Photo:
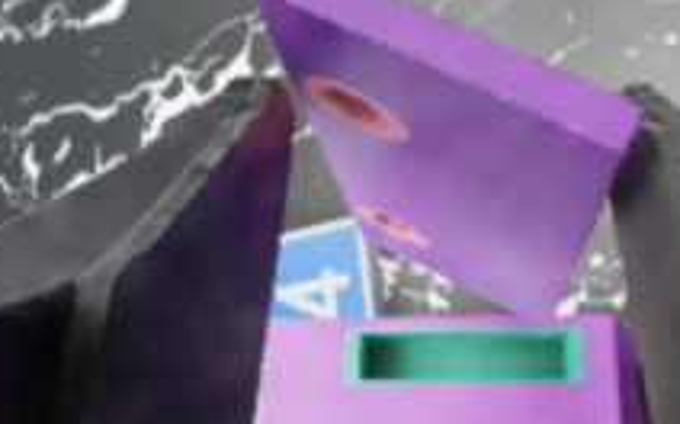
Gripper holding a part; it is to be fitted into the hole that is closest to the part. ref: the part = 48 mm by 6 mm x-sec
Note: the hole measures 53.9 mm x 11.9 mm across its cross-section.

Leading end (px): (459, 270)
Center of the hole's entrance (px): (464, 355)
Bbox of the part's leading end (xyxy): [361, 215, 559, 328]
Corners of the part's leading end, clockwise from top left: (373, 215), (559, 304), (549, 328), (361, 237)
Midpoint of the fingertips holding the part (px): (450, 72)
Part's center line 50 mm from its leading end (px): (454, 217)
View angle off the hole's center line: 7°
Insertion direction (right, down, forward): [0.01, 0.35, 0.94]
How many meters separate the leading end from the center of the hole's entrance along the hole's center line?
Can't tell exactly when looking along the axis: roughly 0.0230 to 0.0520 m. A look from the side would settle it.
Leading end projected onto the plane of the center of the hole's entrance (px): (461, 296)
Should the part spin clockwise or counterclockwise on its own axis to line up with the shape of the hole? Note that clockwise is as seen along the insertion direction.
Counterclockwise
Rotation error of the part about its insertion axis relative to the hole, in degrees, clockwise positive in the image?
+27
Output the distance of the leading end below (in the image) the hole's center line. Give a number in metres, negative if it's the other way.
-0.0150
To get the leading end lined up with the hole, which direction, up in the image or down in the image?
Down
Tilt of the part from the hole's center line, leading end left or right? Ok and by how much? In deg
0°
